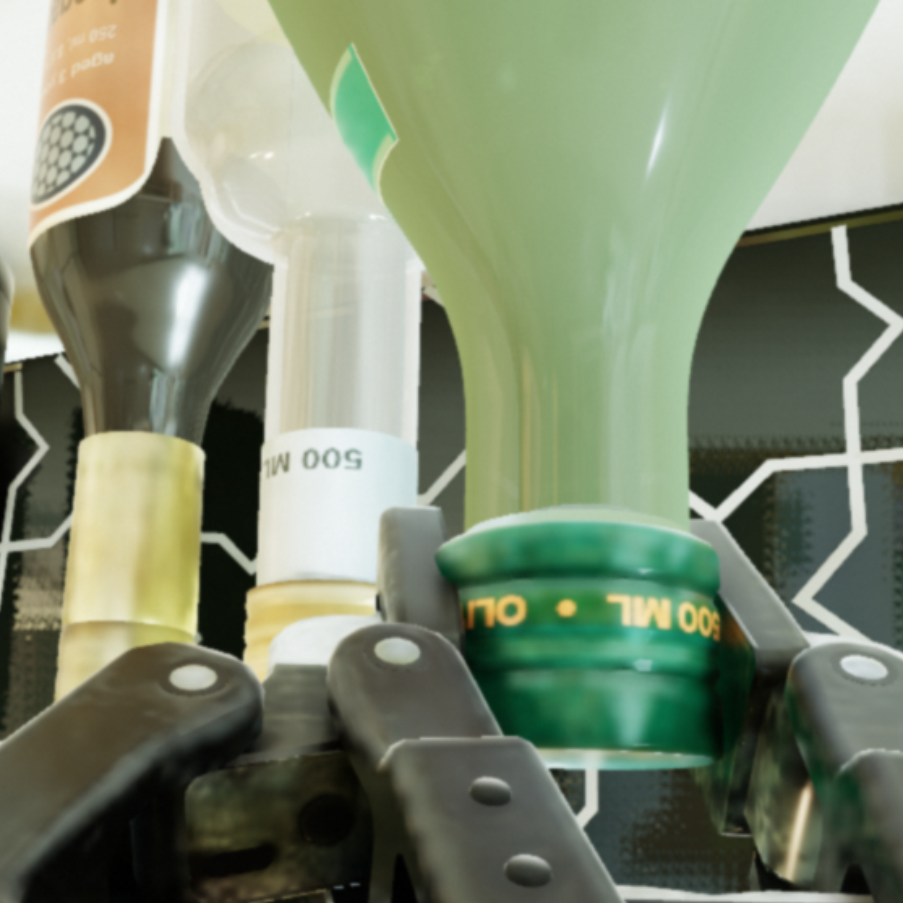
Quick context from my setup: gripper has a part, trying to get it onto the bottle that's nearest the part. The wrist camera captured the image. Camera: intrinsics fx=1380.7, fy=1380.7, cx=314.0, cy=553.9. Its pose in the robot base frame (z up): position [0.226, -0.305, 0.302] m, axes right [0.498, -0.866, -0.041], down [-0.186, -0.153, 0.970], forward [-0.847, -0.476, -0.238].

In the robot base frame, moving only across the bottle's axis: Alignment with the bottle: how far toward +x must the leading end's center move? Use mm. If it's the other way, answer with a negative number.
-2.8
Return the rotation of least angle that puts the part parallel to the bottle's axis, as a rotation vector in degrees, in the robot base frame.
[-1, 1, 0]
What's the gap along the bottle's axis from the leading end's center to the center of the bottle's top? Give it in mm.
2.3 mm
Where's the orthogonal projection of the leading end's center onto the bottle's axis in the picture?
x=575, y=558
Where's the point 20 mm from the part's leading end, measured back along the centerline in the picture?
x=574, y=731
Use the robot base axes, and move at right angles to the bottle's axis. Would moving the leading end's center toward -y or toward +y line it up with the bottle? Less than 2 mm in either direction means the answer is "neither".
-y
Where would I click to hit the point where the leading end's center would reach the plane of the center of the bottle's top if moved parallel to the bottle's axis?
x=573, y=530
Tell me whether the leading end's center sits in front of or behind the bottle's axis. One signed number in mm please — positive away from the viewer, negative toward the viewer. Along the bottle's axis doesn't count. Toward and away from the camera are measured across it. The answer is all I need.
-3.8
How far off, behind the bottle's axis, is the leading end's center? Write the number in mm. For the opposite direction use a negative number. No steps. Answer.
-3.8
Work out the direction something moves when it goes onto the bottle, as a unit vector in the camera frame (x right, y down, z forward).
[0.04, -0.97, 0.24]
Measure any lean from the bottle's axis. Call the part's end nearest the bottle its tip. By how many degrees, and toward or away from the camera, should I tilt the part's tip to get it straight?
2 degrees, away from the camera.
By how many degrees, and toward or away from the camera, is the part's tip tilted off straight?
2 degrees, toward the camera.
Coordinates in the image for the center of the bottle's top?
x=575, y=538
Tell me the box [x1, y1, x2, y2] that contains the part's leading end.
[434, 517, 719, 577]
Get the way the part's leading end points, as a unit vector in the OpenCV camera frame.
[0.04, -0.98, 0.21]
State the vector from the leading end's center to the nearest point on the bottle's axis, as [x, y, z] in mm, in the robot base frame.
[-2.8, -2.6, 0.0]
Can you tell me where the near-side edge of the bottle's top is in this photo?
x=575, y=508
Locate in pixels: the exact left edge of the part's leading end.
x=433, y=550
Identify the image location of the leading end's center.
x=573, y=550
